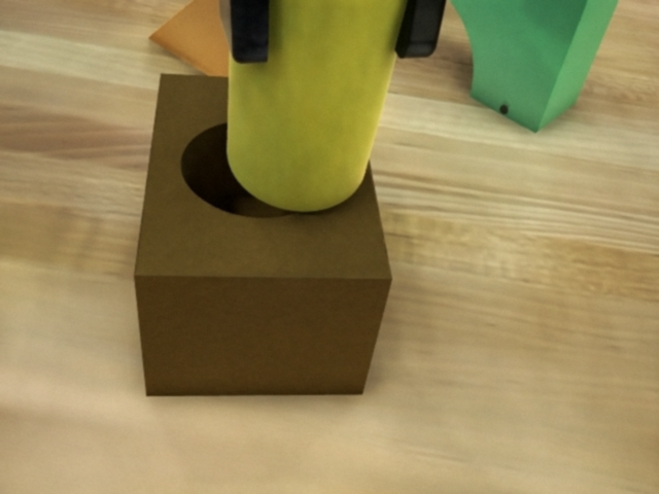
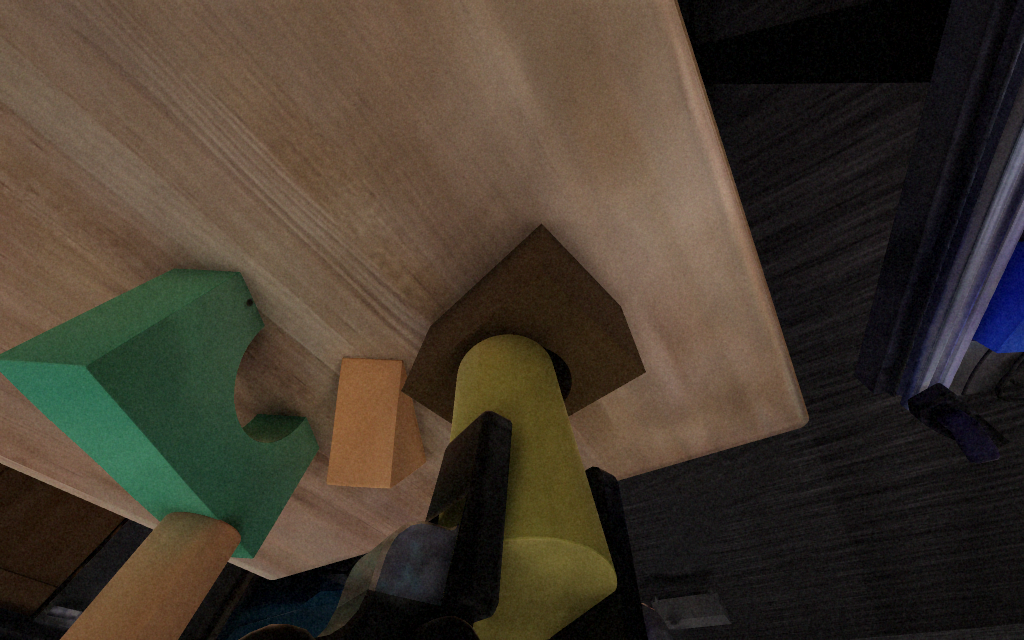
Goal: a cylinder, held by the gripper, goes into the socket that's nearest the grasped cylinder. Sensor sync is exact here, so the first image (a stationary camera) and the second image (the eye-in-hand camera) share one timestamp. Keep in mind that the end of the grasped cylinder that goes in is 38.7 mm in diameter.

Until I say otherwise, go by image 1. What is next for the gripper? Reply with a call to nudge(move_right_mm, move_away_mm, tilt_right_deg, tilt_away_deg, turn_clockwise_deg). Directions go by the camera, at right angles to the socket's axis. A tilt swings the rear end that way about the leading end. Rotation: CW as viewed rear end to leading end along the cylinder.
nudge(-10.7, 0.4, -2, 11, 0)

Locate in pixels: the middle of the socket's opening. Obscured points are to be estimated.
(257, 165)

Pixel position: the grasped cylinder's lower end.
(297, 154)

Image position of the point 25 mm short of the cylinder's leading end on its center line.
(309, 87)

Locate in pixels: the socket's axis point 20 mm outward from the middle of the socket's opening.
(261, 104)

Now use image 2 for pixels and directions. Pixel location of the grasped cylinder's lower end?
(505, 376)

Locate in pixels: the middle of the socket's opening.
(522, 383)

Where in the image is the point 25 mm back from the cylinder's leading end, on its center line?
(509, 420)

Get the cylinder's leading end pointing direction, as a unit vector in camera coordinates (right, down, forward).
[-0.06, -0.43, 0.90]

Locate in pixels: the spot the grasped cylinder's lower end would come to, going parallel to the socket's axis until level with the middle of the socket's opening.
(506, 367)

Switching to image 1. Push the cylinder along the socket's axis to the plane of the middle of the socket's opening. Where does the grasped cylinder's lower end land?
(296, 170)

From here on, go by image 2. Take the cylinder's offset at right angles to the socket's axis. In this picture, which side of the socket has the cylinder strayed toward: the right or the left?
It has strayed toward the left.

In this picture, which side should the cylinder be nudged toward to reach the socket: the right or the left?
It should be nudged toward the right.
